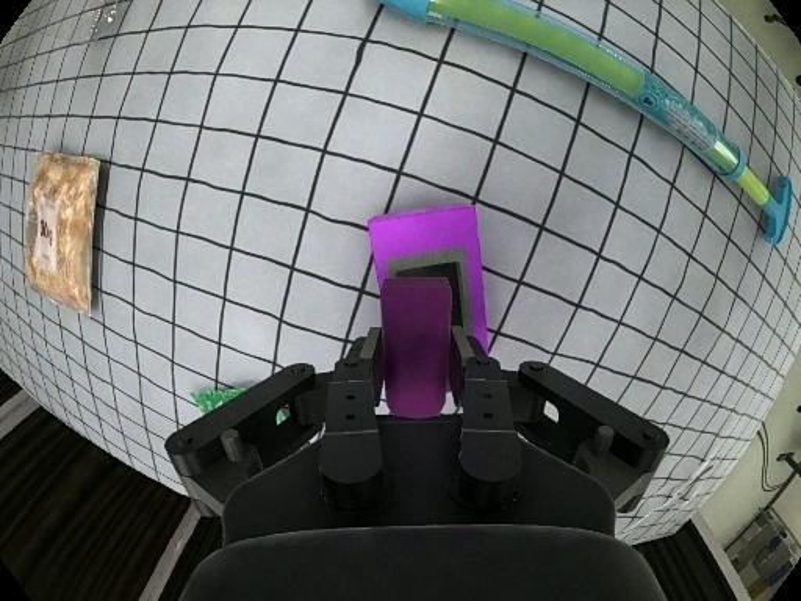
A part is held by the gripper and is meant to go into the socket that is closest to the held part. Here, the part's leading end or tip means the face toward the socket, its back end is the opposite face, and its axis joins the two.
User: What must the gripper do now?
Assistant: Roll the part 8° counterclockwise, as seen from its back end. Shift the part 11 mm right and 2 mm to the near side. Then push it straight in.
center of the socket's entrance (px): (435, 325)
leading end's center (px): (415, 335)
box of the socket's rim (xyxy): [394, 260, 470, 380]
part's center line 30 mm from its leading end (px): (415, 366)
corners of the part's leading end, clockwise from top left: (382, 276), (447, 276), (442, 385), (386, 385)
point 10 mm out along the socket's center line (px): (436, 332)
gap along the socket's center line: 7 mm
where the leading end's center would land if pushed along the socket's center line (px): (414, 330)
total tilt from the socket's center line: 1°
